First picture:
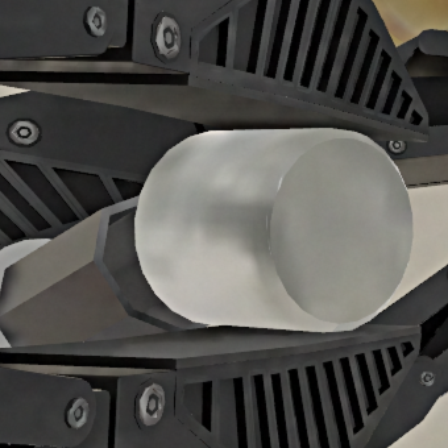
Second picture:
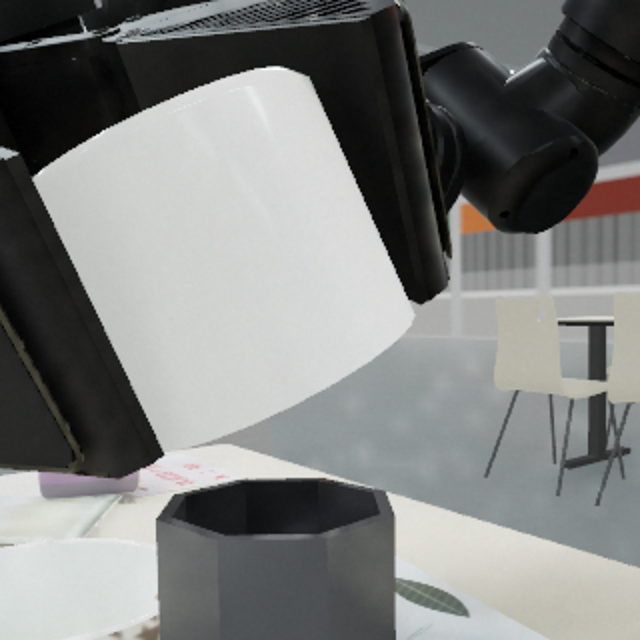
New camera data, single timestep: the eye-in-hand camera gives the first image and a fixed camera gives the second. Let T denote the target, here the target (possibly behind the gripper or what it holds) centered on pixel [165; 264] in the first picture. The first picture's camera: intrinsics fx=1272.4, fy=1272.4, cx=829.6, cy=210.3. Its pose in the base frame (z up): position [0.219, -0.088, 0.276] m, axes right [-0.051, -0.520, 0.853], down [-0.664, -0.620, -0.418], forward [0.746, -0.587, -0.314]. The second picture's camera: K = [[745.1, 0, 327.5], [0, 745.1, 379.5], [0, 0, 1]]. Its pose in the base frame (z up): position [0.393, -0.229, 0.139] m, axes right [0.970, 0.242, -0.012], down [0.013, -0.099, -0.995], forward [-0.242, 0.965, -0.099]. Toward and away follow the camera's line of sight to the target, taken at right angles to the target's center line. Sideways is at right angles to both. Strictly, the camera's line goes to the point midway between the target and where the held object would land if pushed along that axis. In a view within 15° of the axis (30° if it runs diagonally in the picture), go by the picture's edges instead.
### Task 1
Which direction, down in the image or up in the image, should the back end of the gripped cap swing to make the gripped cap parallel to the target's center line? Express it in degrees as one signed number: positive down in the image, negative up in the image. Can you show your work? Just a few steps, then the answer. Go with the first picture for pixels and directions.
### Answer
Leading end at (223, 227)
20 mm back along its center line: (318, 230)
If it were straight, that would be at (317, 172)
The difference has a component of 49.4 px down in the image
At about 6.83 px/mm, that's 49.4 / 6.83 = 7.2 mm
Its back end leans asin(7.2 / 20) = 21° that way, so its leading end points up in the image
=> -21

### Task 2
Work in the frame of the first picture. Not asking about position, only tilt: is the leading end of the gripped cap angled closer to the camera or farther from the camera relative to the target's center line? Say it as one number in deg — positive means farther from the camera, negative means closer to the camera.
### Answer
15
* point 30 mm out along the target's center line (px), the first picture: (301, 184)
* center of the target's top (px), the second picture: (277, 504)
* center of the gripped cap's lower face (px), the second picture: (277, 375)
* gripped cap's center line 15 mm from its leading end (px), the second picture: (210, 240)
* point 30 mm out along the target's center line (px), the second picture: (272, 209)
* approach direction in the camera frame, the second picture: [0.01, 0.99, 0.10]
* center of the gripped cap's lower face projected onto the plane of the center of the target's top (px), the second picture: (280, 503)
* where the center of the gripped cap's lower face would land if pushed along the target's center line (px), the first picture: (164, 262)
